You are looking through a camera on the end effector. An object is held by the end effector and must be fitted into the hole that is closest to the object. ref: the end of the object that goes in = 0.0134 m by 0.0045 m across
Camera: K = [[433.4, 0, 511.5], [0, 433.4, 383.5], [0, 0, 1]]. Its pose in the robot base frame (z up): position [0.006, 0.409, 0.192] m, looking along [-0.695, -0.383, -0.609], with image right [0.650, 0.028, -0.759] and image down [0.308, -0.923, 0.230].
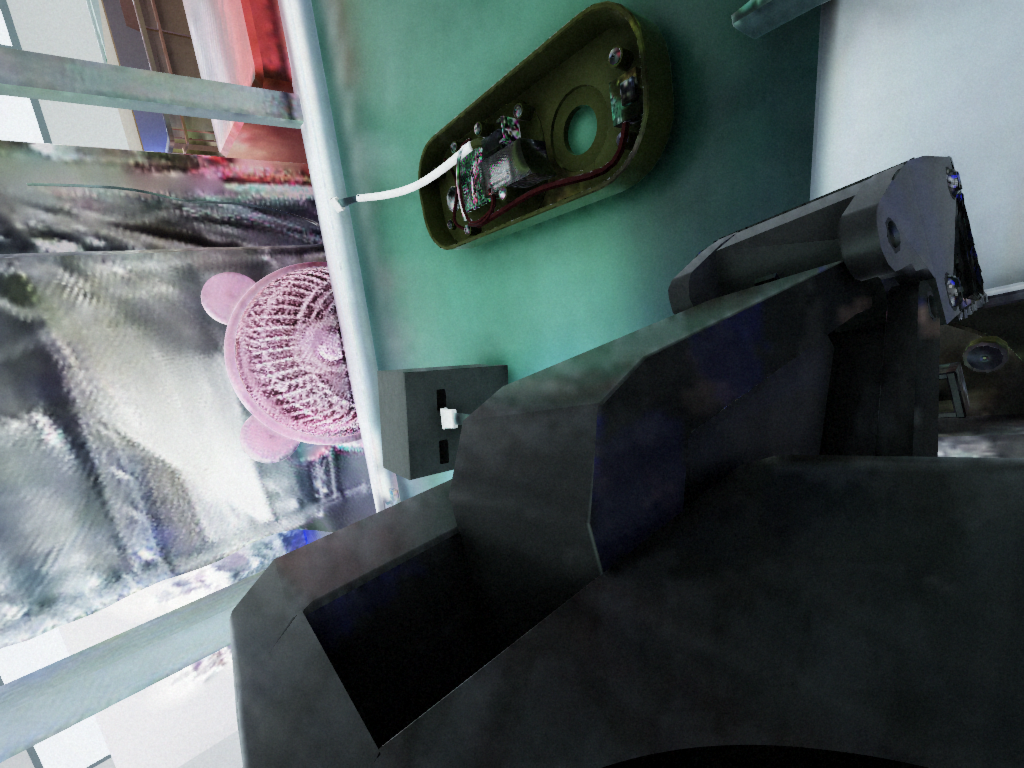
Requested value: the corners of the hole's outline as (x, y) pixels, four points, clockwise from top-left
(436, 389), (445, 388), (446, 412), (437, 414)
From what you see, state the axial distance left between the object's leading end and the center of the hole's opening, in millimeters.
7 mm
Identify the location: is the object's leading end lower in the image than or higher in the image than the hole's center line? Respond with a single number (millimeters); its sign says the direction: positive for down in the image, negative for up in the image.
11
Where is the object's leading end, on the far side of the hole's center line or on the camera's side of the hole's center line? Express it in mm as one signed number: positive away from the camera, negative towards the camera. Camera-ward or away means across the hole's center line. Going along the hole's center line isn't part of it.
-1
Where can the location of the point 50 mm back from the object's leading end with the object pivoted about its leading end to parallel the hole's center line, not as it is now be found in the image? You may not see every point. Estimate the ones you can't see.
(490, 428)
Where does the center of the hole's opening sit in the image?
(441, 401)
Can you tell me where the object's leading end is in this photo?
(443, 418)
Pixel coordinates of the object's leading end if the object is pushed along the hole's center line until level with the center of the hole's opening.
(437, 417)
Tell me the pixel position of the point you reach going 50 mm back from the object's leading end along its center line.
(488, 412)
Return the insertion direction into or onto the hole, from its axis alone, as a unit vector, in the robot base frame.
[-0.96, -0.27, 0.00]
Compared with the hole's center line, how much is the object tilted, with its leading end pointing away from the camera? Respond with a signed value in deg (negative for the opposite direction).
3
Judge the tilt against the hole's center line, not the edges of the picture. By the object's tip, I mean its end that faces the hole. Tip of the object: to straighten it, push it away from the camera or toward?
Toward
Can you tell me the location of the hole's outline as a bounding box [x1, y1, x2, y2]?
[436, 388, 446, 414]
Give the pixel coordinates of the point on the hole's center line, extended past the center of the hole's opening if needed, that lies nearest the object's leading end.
(447, 402)
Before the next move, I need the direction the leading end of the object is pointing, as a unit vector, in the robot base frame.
[-0.90, -0.43, 0.03]
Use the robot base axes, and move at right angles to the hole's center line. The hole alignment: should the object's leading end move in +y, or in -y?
+y
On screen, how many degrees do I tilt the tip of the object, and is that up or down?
10°, up
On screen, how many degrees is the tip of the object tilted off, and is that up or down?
10°, down
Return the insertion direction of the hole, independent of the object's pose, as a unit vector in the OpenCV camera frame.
[-0.63, -0.05, 0.77]
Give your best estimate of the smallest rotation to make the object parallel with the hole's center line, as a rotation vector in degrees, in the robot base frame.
[0, -2, -10]
